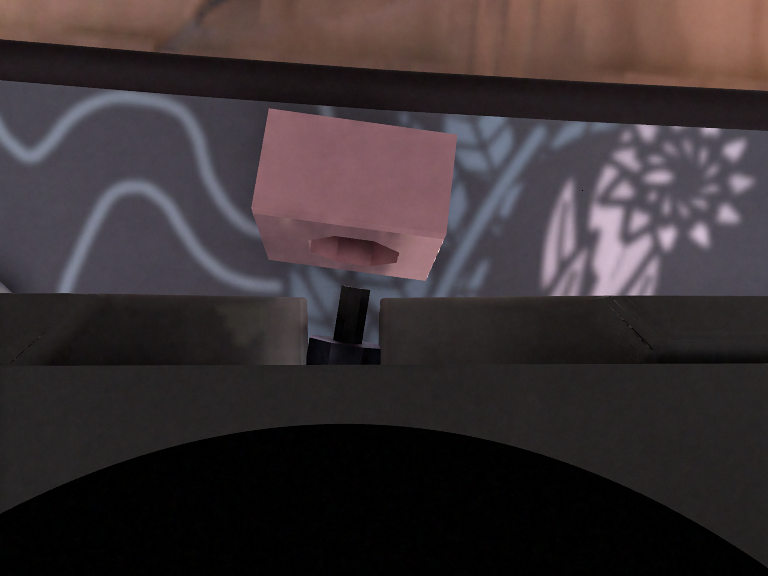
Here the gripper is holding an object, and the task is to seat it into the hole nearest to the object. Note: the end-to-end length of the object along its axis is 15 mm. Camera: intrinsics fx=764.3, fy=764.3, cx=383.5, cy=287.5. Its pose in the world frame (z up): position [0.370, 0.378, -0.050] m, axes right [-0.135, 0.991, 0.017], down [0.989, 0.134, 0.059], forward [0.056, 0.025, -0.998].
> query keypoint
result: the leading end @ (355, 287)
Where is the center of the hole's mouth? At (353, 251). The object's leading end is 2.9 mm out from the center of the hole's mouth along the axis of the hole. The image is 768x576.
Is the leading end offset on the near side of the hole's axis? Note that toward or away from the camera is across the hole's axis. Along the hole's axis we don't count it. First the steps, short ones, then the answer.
Leading end at (355, 287), hole at (353, 251)
Gap along the axis ≈ 2.9 mm
Pushed straight in, it lands at (358, 265)
Its miss has a component of 12.9 px to the far side
Scale that way ≈ 2.17 px/mm
Offset = 12.9 / 2.17 = 5.9 mm
Answer: No

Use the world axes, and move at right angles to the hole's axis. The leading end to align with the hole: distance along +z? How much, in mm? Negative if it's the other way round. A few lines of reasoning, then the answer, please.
Move right ≈ -0.9 mm, along [0.00, 1.00, -0.02]
Move to the far side ≈ -5.9 mm, along [0.29, -0.02, -0.96]
z: -0.9 × -0.02 + -5.9 × -0.96 = 5.7 mm
Answer: 5.7

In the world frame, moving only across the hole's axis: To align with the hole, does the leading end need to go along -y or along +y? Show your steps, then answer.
Move right ≈ -0.9 mm, along [0.00, 1.00, -0.02]
Move to the far side ≈ -5.9 mm, along [0.29, -0.02, -0.96]
y: -0.9 × 1.0 + -5.9 × -0.02 = -0.8 mm
Answer: -y

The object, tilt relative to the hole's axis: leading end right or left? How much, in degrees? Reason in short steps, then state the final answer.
Leading end at (355, 287)
10 mm back along its center line: (343, 364)
If it were straight, that would be at (345, 364)
The difference has a component of 1.6 px left
At about 7.93 px/mm, that's 1.6 / 7.93 = 0.2 mm
Its back end leans asin(0.2 / 10) = 1° that way, so its leading end points right
Answer: 1° right

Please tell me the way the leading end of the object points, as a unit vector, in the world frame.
[-1.00, 0.02, -0.05]

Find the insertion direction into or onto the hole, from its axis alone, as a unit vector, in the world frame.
[-0.96, 0.00, -0.29]

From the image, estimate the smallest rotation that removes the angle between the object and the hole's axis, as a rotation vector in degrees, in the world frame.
[0, -14, 1]

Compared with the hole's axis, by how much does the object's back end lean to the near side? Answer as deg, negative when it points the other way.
-14

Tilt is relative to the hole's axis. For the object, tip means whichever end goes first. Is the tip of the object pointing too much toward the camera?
Yes
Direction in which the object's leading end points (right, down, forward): [0.16, -0.99, -0.01]
